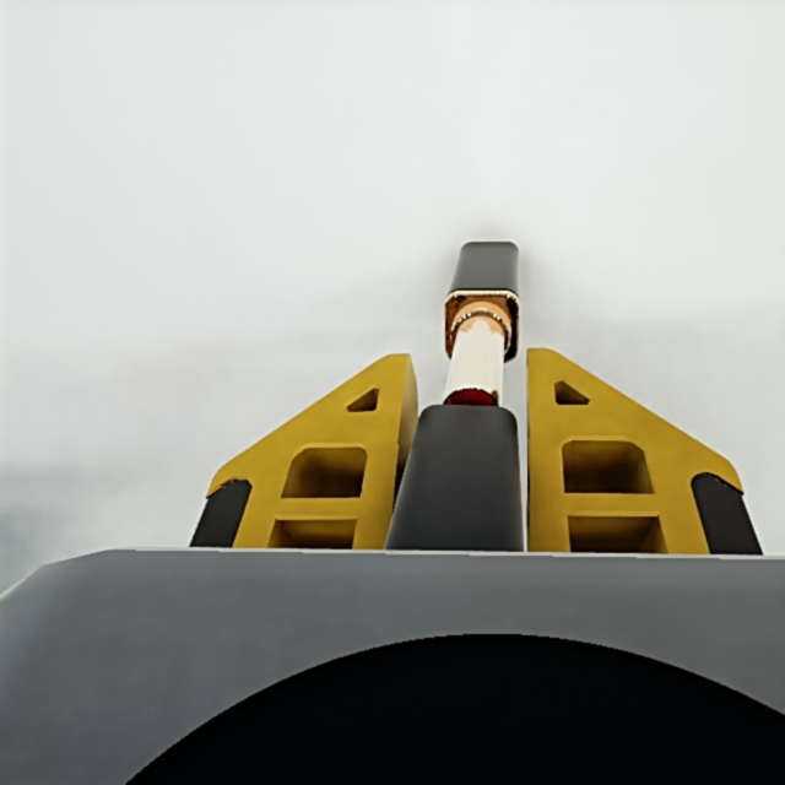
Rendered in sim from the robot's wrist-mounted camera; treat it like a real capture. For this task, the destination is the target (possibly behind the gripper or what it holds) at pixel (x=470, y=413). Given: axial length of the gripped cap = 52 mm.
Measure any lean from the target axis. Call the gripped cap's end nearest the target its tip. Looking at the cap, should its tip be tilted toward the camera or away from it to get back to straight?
toward

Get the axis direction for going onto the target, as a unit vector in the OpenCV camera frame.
[0.15, -0.41, 0.90]

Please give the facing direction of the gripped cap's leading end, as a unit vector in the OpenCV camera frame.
[0.13, -0.35, 0.93]

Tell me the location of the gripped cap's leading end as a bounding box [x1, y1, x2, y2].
[417, 403, 518, 496]

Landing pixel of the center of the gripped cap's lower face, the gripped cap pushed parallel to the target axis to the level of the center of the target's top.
(468, 439)

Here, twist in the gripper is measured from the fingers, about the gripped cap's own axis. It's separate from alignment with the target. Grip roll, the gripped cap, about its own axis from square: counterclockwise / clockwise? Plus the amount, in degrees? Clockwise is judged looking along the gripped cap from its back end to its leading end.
3 degrees clockwise

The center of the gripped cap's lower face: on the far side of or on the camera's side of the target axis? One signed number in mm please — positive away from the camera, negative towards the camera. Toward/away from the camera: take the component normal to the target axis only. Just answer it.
4.5

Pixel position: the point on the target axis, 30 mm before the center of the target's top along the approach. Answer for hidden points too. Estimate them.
(456, 526)

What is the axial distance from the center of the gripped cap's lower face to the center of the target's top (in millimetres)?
3.5

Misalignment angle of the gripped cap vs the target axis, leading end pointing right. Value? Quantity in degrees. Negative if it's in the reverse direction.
-1

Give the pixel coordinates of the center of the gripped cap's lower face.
(466, 450)

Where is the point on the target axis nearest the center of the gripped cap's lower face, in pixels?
(469, 424)

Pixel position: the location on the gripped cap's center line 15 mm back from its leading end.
(462, 498)
